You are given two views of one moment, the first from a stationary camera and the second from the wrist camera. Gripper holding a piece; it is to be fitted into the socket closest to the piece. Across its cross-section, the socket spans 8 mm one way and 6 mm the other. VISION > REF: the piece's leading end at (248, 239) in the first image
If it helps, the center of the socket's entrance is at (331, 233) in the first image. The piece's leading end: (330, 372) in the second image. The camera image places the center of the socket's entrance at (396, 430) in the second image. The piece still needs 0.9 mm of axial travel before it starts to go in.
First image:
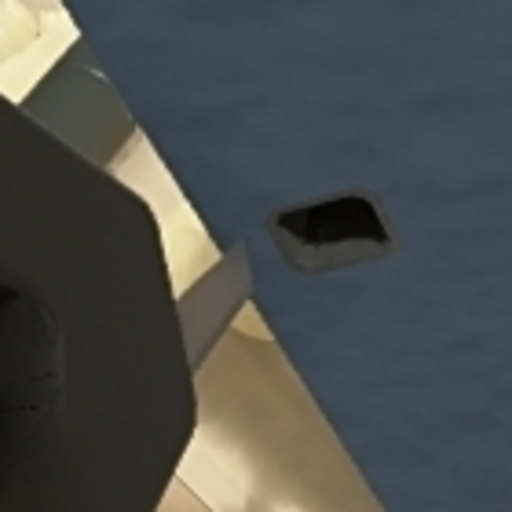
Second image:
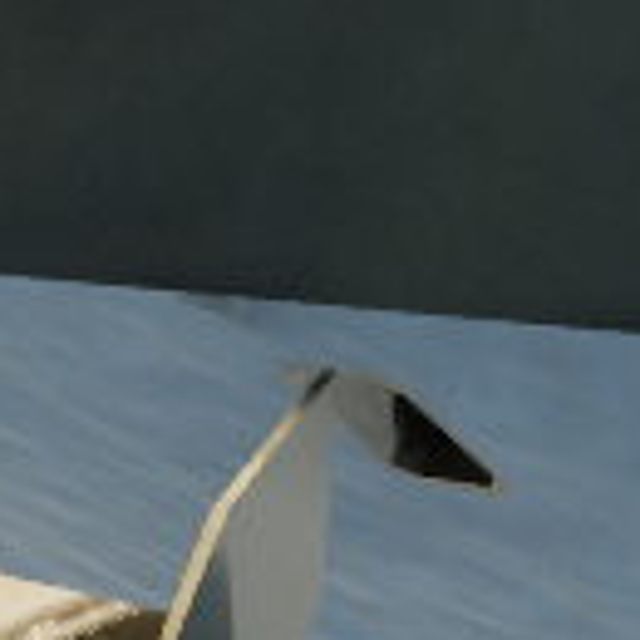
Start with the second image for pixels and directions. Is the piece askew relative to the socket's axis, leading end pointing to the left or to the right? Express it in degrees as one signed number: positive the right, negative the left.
-5
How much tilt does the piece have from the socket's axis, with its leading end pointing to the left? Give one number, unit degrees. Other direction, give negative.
5
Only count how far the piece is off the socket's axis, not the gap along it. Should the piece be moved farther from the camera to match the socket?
Yes
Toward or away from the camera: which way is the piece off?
Toward the camera
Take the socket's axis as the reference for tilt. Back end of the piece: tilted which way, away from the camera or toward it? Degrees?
Toward the camera, 12°
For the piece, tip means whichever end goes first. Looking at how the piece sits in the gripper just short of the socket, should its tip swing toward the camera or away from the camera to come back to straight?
Its tip should swing 12° toward the camera.
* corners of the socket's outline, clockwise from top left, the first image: (269, 216), (365, 191), (395, 249), (301, 271)
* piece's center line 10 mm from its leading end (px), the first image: (200, 310)
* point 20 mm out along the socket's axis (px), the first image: (289, 436)
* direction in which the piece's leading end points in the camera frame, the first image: [0.38, -0.53, 0.76]
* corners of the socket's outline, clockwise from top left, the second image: (285, 370), (391, 383), (507, 489), (401, 473)
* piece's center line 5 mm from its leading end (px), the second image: (288, 480)
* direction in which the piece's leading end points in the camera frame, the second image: [0.35, -0.80, 0.49]
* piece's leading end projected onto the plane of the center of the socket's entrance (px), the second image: (341, 351)
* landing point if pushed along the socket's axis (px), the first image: (250, 231)
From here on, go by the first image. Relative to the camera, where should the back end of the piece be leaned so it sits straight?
Away from the camera
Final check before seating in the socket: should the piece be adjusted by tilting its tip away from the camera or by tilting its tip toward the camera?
It should be adjusted by tilting its tip 8° toward the camera.
